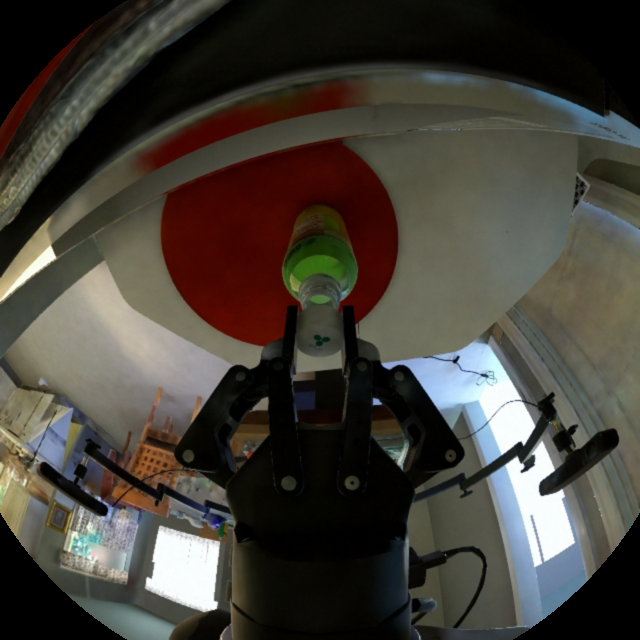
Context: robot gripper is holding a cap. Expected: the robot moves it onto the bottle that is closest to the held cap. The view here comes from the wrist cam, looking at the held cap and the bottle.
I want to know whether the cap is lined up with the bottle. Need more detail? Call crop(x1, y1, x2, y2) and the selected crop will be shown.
crop(260, 260, 360, 360)
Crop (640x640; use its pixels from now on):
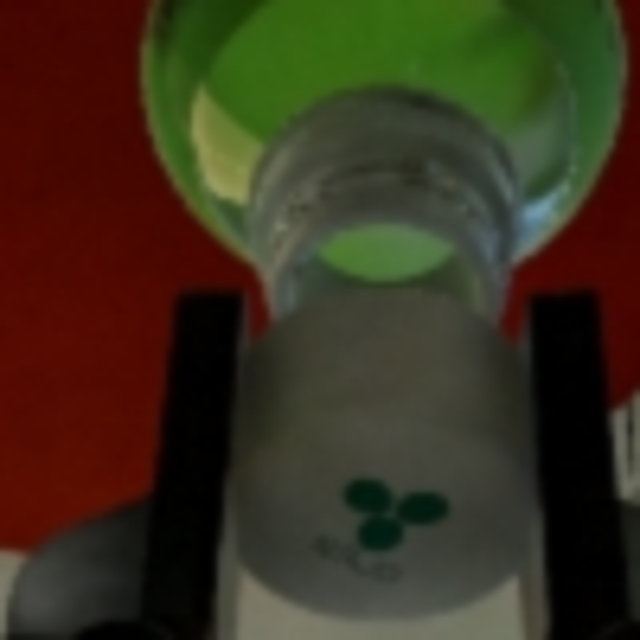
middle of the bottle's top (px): (385, 309)
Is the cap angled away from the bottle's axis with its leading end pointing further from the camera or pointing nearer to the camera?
nearer
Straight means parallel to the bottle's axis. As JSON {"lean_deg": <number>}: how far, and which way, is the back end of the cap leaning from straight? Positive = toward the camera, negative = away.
{"lean_deg": -6}
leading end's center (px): (382, 399)
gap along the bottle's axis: 16.4 mm
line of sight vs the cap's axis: 43°
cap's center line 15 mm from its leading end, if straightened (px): (382, 497)
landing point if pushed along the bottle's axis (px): (382, 306)
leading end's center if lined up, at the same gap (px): (386, 401)
